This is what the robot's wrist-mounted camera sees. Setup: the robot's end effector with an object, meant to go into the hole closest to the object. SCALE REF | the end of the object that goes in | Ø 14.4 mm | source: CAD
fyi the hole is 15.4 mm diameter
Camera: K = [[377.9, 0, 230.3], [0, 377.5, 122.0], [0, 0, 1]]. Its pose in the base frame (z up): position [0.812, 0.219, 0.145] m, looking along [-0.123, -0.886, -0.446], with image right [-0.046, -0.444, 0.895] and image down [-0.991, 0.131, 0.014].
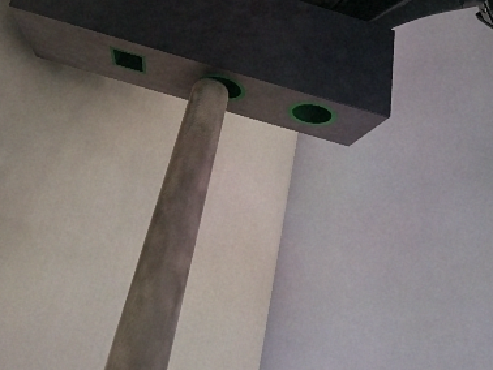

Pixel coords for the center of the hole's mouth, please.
(221, 88)

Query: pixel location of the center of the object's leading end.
(211, 88)

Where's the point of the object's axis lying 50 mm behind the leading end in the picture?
(180, 204)

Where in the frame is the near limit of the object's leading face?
(214, 76)

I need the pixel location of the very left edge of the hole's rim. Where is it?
(202, 82)

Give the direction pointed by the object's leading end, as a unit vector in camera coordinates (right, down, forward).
[0.16, -0.77, 0.62]

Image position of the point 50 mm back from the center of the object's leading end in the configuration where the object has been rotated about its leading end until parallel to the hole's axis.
(175, 214)

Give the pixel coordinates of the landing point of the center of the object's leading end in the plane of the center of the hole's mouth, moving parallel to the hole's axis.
(212, 85)

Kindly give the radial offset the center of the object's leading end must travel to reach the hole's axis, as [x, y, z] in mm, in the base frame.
[-1.0, -1.4, 3.3]

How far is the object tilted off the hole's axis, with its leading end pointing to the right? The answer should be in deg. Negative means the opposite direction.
-1

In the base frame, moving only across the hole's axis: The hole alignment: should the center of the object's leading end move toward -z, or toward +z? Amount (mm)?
+z, 3.3 mm

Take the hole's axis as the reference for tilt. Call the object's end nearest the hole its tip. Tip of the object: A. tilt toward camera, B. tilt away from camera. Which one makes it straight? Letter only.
A

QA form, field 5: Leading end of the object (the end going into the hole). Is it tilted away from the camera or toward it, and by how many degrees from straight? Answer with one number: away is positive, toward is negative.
14°

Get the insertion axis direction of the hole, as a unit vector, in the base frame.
[0.81, -0.58, 0.00]

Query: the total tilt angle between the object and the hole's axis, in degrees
14°
